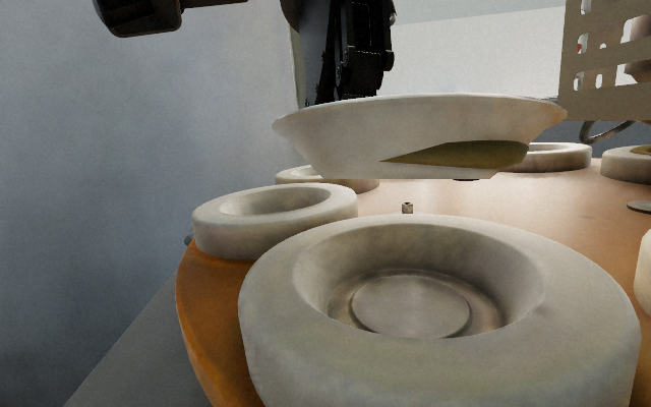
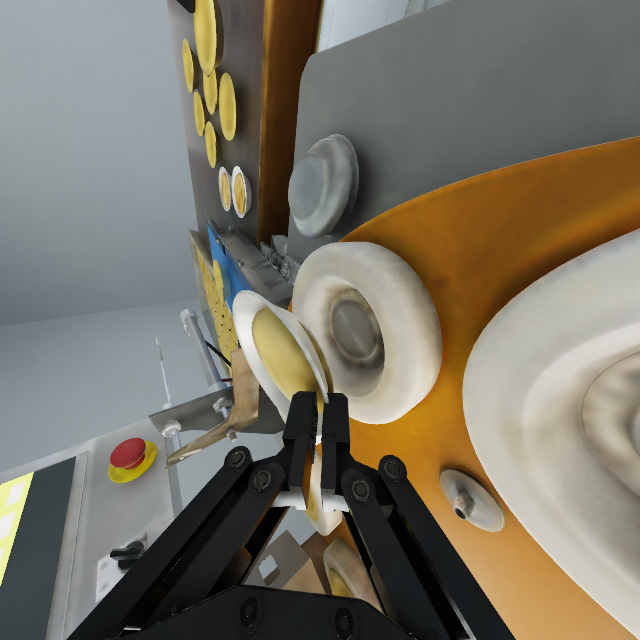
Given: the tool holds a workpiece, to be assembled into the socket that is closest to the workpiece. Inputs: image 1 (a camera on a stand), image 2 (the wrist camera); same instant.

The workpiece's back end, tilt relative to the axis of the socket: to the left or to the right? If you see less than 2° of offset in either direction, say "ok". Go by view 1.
Right
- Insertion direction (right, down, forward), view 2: [0.81, -0.21, 0.54]
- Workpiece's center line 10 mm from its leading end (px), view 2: [280, 361]
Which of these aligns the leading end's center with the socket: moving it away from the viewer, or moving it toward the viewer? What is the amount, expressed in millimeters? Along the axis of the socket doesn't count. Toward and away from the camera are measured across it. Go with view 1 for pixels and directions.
1 mm toward
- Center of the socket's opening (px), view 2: [335, 338]
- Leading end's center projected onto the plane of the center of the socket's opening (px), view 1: [404, 260]
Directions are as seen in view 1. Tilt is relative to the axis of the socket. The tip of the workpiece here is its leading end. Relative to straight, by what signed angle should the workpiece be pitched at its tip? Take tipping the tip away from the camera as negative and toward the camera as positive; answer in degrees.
-11°
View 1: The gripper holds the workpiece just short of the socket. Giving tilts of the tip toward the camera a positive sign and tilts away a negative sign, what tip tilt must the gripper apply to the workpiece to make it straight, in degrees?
-11°
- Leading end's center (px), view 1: [401, 178]
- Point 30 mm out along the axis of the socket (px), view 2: [289, 353]
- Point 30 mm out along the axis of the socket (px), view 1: [403, 166]
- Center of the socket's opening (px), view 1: [406, 260]
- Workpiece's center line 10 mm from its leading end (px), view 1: [402, 144]
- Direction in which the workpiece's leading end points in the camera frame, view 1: [0.00, 1.00, 0.09]
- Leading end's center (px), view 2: [296, 351]
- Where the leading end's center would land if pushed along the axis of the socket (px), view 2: [336, 338]
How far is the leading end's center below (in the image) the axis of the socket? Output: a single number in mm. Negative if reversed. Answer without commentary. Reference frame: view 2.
0
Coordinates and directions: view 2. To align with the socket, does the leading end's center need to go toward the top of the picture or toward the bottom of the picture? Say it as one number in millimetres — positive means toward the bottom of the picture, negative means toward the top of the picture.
0
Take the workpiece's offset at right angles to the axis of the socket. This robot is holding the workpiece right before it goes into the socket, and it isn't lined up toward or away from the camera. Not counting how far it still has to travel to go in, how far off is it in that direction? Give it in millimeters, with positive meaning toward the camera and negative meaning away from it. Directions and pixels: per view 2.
+1 mm
